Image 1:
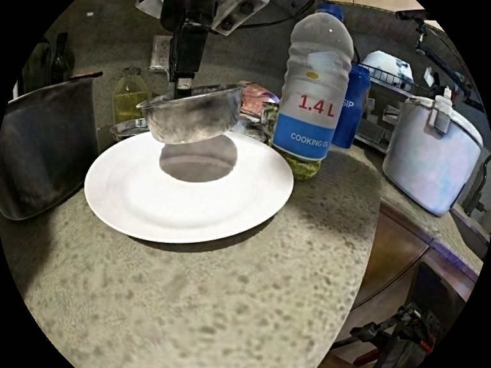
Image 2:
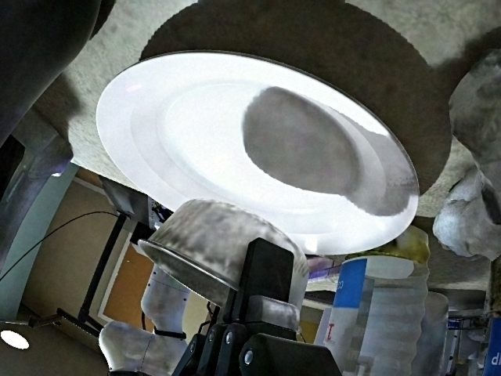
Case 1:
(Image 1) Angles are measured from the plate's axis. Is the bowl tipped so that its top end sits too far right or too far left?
left
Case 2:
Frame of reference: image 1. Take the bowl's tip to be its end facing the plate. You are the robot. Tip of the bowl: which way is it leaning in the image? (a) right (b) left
a
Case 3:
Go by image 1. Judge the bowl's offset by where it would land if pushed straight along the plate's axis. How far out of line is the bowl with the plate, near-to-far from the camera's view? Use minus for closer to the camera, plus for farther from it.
+7.1 mm
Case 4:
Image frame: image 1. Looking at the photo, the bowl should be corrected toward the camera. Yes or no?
Yes
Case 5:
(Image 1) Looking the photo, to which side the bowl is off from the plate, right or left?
Right
